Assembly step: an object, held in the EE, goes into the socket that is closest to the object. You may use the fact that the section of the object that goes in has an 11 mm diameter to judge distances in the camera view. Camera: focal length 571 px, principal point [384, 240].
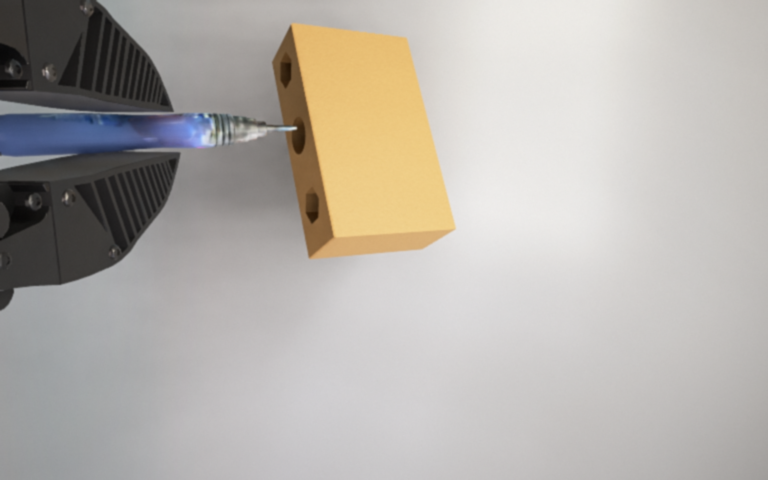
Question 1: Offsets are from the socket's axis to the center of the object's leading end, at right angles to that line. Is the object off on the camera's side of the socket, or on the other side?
the camera's side
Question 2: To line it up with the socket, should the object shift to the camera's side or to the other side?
the other side
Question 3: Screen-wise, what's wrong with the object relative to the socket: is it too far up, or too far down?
It's too far up on the screen.
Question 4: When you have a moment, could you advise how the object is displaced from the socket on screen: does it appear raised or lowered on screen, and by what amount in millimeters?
Raised, 2.7 mm
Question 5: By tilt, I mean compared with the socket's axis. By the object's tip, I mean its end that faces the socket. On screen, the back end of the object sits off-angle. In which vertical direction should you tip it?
Up
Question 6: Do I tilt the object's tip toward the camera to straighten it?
No.
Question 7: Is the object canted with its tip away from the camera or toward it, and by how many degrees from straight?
Tip toward the camera, 4.7°
